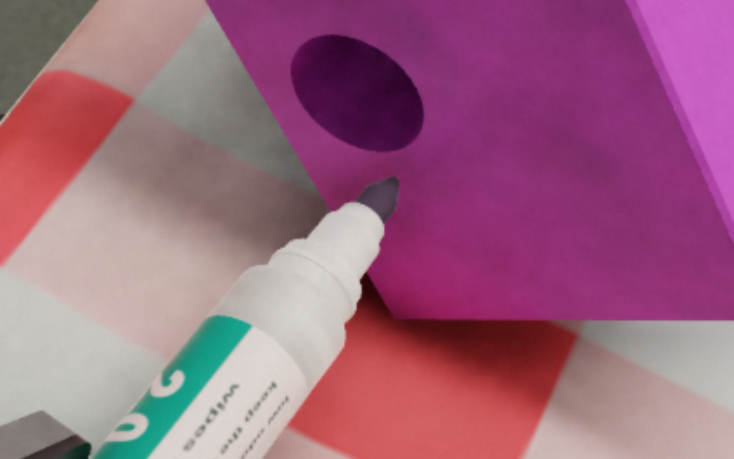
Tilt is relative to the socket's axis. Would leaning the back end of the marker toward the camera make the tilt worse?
No
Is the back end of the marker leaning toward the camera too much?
No
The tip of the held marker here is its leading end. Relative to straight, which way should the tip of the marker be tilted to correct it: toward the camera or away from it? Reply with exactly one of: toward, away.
away
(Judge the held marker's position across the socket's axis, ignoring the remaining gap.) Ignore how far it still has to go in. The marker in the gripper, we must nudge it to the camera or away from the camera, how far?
To the camera, 7 mm.
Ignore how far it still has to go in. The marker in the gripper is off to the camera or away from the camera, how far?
Away from the camera, 7 mm.
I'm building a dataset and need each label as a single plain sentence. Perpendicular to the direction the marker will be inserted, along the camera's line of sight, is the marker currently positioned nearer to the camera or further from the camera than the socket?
It is positioned further from the camera.
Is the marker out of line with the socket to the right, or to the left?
right
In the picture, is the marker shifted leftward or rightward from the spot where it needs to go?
It's shifted rightward.
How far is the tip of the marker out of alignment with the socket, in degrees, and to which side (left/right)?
3 degrees, right
